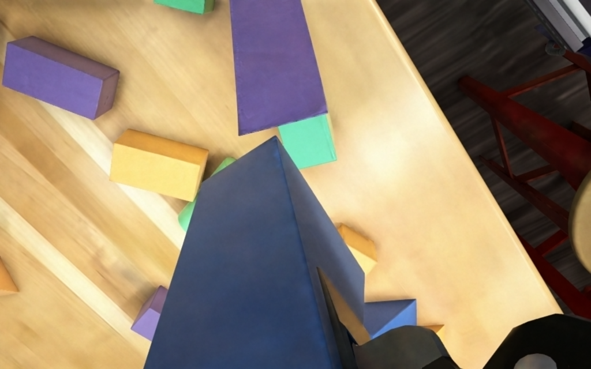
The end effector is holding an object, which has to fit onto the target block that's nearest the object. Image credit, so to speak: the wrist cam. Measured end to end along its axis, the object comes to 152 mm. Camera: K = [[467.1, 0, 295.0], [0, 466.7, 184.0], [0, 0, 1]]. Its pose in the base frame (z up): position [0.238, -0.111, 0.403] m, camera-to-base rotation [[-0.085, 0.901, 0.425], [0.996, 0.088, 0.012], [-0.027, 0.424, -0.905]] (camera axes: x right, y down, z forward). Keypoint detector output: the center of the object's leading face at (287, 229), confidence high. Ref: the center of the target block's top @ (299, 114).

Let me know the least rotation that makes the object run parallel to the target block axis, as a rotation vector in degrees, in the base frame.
[5, 8, 0]
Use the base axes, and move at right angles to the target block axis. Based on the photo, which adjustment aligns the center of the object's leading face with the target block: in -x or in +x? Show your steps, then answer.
Move right ≈ 2.3 mm, along [-0.02, 1.00, 0.00]
Move away from the camera ≈ -4.6 mm, along [1.00, 0.02, 0.00]
x: 2.3 × -0.02 + -4.6 × 1.0 = -4.6 mm
Final answer: -x
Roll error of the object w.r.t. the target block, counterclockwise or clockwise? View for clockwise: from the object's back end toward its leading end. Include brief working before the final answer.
Across its leading end, its midline runs from (251, 250) to (323, 207)
Matched to the target block, that would run from (246, 240) to (327, 217)
So it's rolled about 16° counterclockwise
Final answer: counterclockwise
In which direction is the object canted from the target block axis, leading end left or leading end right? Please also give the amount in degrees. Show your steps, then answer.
Leading end at (287, 229)
50 mm back along its center line: (295, 289)
If it were straight, that would be at (280, 305)
The difference has a component of 14.0 px right
At about 3.03 px/mm, that's 14.0 / 3.03 = 4.6 mm
Its back end leans asin(4.6 / 50) = 5° that way, so its leading end points left
Final answer: 5° left
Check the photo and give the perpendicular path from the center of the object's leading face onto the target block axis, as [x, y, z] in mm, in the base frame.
[-4.7, 2.2, 0.0]
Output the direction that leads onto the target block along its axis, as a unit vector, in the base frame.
[0.00, 0.00, -1.00]
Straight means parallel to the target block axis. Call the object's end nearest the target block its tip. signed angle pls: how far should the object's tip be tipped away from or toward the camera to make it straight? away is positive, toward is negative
-8°
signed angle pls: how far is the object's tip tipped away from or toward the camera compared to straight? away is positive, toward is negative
+8°
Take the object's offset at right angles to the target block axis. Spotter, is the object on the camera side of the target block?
No
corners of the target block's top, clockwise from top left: (258, 64), (310, 50), (337, 161), (290, 172)
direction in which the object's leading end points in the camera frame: [-0.07, -0.30, 0.95]
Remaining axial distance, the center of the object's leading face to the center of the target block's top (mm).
Can't tell exactly at this size: roughly 134 to 169 mm. A closer look would help.
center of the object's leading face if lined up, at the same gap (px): (293, 220)
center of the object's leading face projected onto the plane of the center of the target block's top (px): (296, 120)
